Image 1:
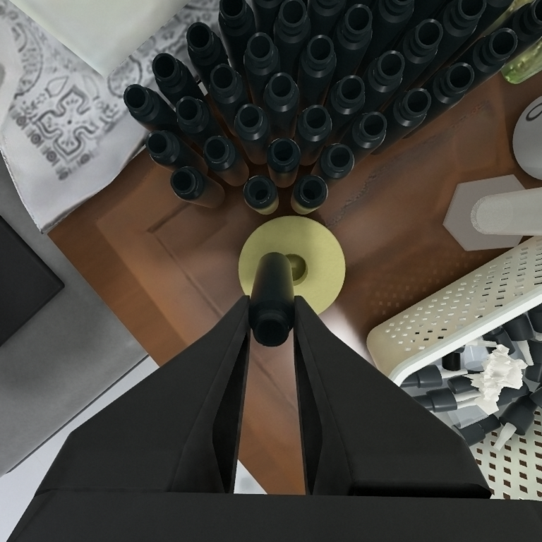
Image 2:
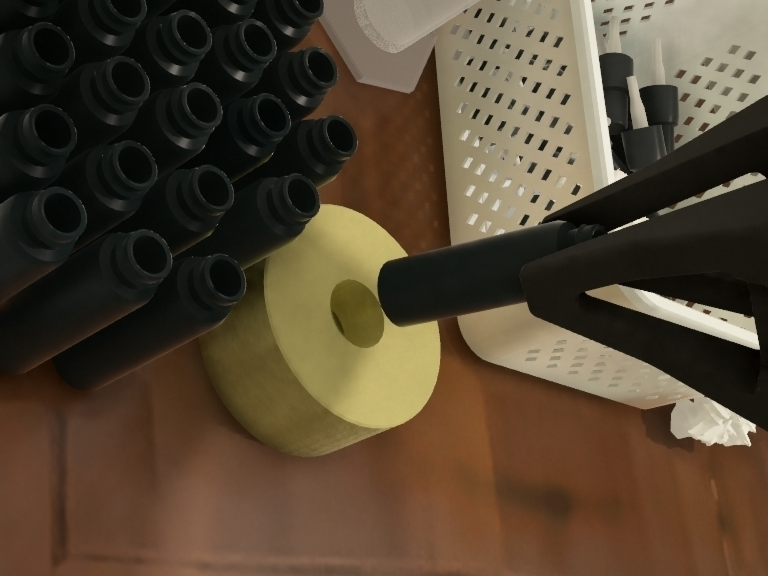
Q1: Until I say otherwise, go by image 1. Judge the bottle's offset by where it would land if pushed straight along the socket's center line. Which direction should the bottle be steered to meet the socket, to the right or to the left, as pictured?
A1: It should be steered to the right.
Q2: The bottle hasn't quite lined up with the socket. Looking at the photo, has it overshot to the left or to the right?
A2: It has overshot to the left.
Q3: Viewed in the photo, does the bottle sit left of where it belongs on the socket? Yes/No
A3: Yes
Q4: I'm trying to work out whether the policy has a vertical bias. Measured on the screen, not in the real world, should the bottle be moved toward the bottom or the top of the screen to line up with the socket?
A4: Bottom
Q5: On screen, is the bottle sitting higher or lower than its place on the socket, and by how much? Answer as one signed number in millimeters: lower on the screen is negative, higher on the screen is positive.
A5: +5 mm
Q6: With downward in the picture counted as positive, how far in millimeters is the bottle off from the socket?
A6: -5 mm
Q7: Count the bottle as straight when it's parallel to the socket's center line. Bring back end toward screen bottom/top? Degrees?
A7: Toward screen top, 12.7°
